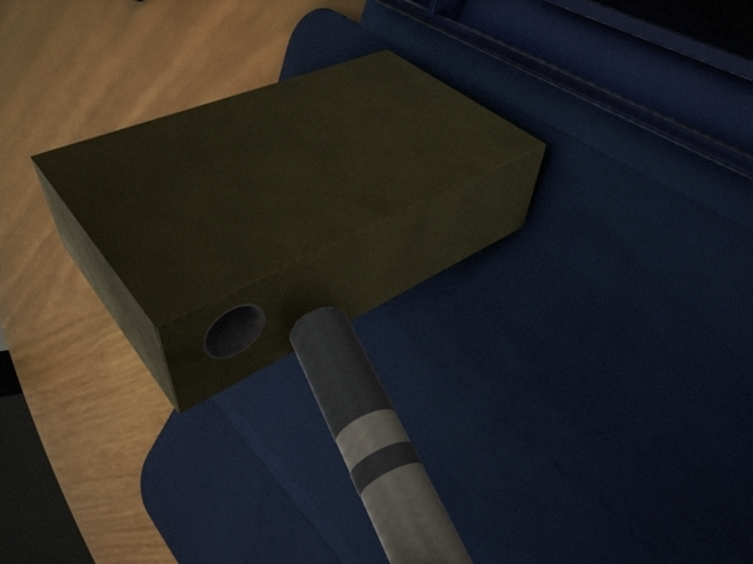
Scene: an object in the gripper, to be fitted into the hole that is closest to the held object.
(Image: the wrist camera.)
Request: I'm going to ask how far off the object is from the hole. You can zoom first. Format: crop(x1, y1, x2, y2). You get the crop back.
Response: crop(180, 120, 530, 470)
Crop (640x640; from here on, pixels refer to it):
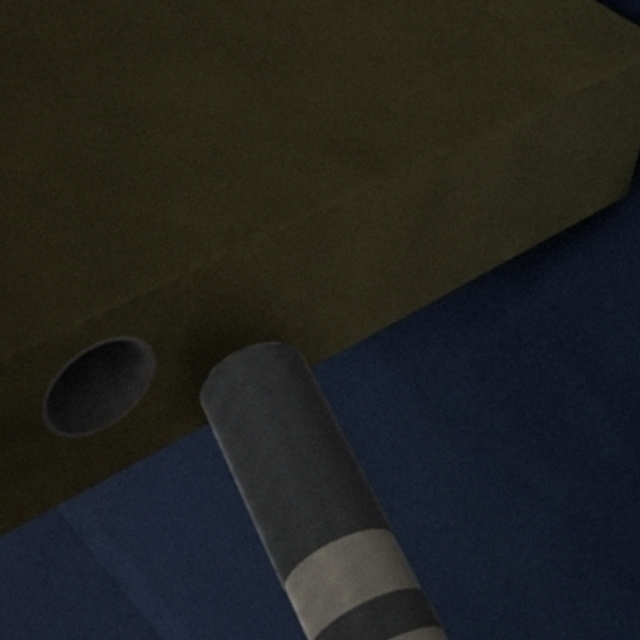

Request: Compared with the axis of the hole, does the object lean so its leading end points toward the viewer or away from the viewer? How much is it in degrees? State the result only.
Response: toward, 2°

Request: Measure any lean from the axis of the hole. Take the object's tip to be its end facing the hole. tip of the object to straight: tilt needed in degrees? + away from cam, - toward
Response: +2°

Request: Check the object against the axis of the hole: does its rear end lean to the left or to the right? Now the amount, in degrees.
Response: left, 15°

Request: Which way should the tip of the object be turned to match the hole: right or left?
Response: Left
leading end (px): [249, 373]
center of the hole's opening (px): [100, 387]
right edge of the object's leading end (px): [298, 346]
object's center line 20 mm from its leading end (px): [351, 585]
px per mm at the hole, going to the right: 12.3
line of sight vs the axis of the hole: 53°
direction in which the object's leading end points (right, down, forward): [-0.42, -0.74, 0.53]
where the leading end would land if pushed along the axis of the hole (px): [195, 316]
